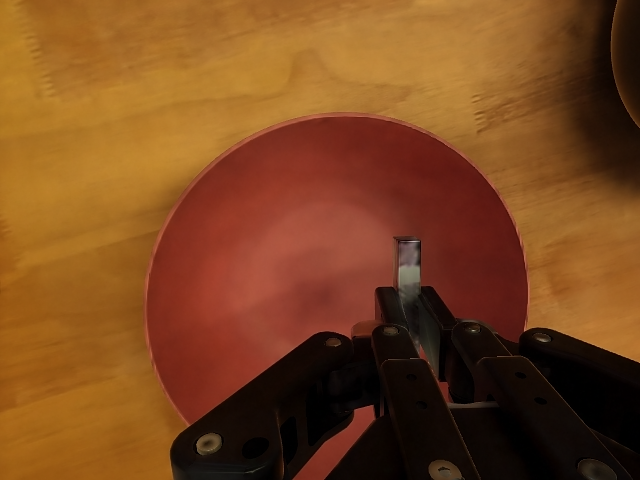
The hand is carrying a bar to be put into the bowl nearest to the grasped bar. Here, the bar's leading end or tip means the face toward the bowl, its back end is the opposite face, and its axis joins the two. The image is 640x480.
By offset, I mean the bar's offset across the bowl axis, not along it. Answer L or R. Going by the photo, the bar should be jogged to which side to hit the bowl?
L
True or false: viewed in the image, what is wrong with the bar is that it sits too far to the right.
True
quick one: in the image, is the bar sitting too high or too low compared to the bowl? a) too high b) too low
a
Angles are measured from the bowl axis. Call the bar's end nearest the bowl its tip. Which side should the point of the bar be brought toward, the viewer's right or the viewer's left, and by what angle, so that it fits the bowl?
The viewer's left, 4°
